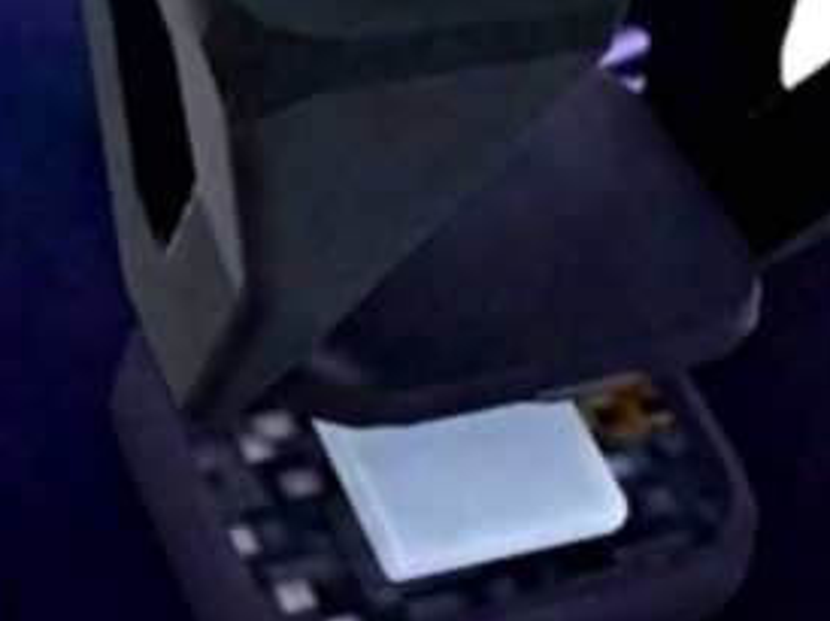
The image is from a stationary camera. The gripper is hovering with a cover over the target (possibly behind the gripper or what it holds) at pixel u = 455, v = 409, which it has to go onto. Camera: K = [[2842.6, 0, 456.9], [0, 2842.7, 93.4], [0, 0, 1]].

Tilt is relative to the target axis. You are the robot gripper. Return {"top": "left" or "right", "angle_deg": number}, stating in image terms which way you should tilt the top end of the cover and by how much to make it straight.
{"top": "right", "angle_deg": 2.7}

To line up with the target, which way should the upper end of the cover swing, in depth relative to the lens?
Toward the lens

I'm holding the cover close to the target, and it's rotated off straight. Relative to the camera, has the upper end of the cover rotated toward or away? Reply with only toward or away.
away
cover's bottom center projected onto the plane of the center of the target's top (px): (423, 322)
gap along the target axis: 9.8 mm
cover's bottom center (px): (449, 237)
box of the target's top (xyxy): [275, 271, 639, 563]

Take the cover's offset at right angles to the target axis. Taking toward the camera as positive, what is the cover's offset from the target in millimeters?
-7.6 mm

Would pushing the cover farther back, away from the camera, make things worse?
Yes
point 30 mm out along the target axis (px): (546, 132)
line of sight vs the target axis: 41.7 degrees
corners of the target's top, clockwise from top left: (275, 314), (509, 271), (639, 507), (394, 563)
